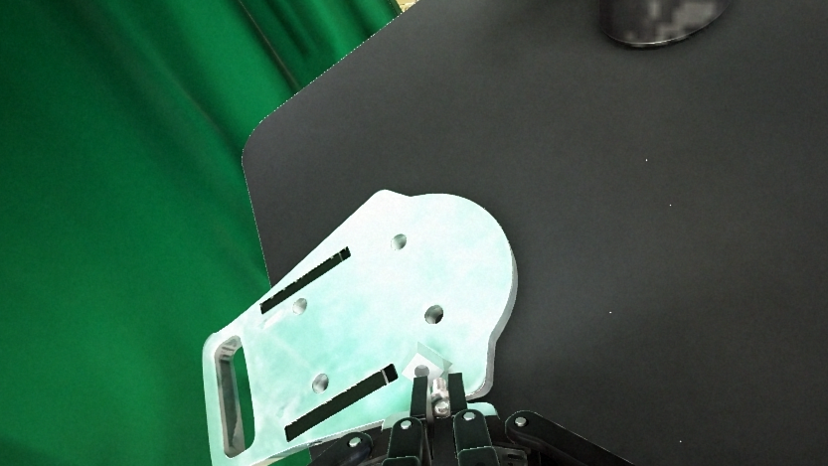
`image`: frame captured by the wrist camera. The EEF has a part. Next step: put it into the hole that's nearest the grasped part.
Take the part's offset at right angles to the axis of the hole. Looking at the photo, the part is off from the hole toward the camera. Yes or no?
No
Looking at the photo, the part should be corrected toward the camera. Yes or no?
Yes
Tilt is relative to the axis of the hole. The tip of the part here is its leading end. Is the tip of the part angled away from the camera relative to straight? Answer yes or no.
no
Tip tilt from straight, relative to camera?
3° toward the camera.
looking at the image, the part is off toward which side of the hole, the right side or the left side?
the right side
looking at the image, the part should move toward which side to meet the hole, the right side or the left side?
the left side
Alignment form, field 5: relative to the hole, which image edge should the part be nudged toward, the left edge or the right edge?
Left edge
